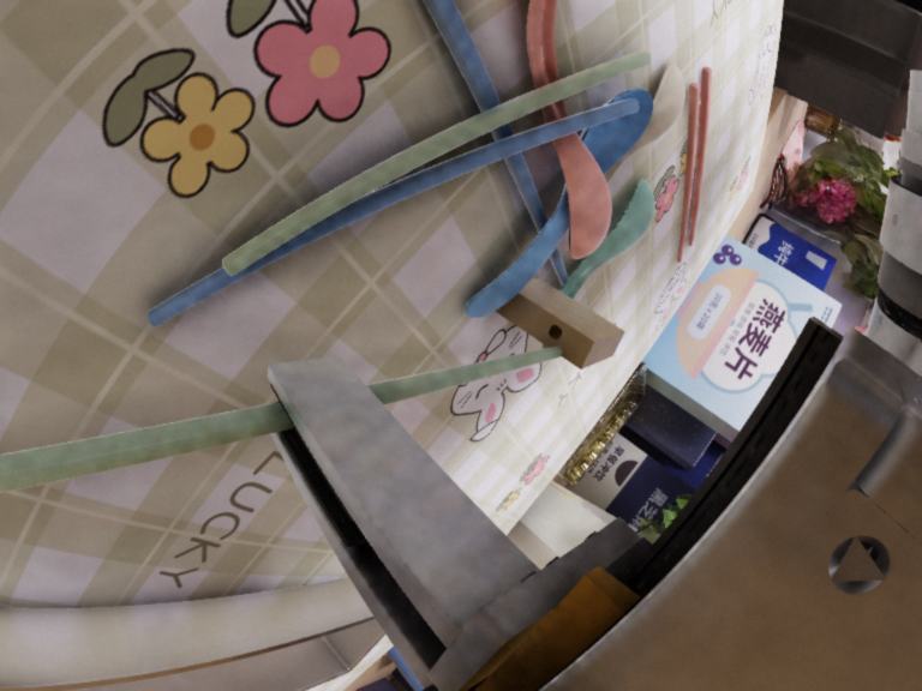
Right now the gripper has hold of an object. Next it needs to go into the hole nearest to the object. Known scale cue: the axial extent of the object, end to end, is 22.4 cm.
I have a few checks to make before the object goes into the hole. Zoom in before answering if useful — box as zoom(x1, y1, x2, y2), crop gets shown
zoom(450, 280, 580, 410)
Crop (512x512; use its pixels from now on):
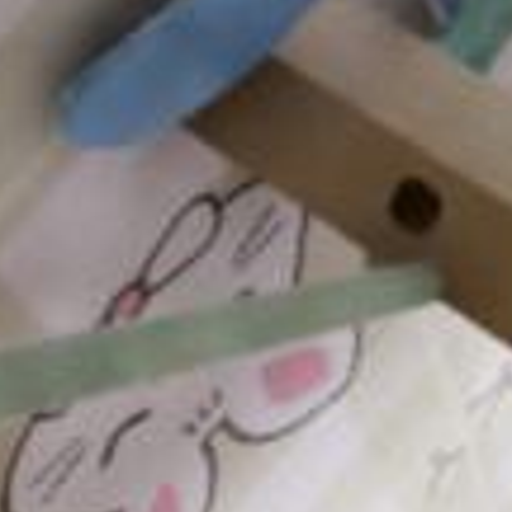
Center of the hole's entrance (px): (415, 206)
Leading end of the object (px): (427, 282)
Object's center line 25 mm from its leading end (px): (301, 313)
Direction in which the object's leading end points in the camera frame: [0.70, -0.12, 0.71]
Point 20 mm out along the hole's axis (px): (326, 228)
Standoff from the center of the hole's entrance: 0.23 cm
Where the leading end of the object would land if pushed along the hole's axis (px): (436, 279)
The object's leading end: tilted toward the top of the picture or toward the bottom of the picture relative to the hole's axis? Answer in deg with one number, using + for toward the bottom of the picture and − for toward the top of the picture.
2
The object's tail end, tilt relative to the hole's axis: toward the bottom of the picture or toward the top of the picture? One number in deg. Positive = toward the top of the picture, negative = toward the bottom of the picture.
2
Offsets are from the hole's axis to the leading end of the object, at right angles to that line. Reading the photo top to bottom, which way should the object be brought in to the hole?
Toward the top
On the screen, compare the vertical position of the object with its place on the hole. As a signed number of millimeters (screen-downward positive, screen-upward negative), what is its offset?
+9.1 mm
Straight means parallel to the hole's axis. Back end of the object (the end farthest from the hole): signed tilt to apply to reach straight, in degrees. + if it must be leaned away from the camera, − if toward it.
-3°
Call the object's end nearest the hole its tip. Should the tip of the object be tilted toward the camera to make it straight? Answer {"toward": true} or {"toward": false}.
{"toward": false}
